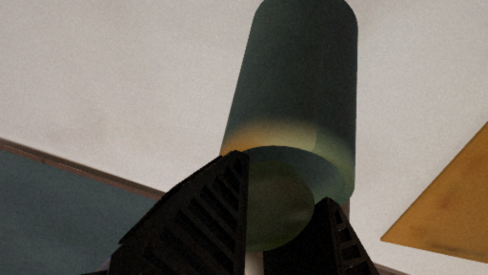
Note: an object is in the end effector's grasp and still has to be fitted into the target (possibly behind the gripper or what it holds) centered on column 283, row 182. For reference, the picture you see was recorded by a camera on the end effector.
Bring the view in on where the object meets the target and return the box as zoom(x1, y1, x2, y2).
zoom(150, 5, 420, 275)
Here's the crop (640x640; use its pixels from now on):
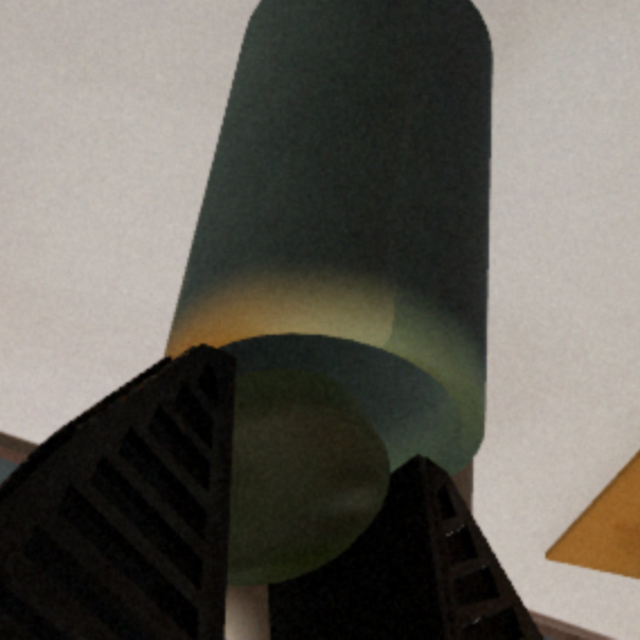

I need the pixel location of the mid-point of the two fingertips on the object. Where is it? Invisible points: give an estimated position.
(252, 475)

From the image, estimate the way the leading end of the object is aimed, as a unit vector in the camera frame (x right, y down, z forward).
[-0.24, -0.56, 0.79]

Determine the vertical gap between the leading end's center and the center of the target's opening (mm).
7

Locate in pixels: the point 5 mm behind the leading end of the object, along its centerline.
(271, 491)

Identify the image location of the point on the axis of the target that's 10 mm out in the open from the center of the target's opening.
(306, 497)

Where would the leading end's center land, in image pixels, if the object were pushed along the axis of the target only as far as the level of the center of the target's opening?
(268, 406)

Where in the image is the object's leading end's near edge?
(256, 368)

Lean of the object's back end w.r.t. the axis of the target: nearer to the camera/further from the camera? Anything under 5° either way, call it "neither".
Nearer

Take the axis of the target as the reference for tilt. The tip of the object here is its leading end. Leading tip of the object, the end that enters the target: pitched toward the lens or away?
Away

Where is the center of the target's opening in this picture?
(316, 421)

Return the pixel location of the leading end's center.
(259, 460)

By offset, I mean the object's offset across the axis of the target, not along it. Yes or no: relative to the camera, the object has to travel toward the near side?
No

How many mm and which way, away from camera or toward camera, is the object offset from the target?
1 mm toward the camera.

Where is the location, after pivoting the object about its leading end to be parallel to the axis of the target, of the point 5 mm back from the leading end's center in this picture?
(252, 500)

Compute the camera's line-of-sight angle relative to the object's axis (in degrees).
45

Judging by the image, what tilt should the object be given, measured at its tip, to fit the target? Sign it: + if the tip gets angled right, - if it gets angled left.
22°

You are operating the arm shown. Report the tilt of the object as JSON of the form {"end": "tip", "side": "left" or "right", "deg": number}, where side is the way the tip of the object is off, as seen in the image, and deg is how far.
{"end": "tip", "side": "left", "deg": 22}
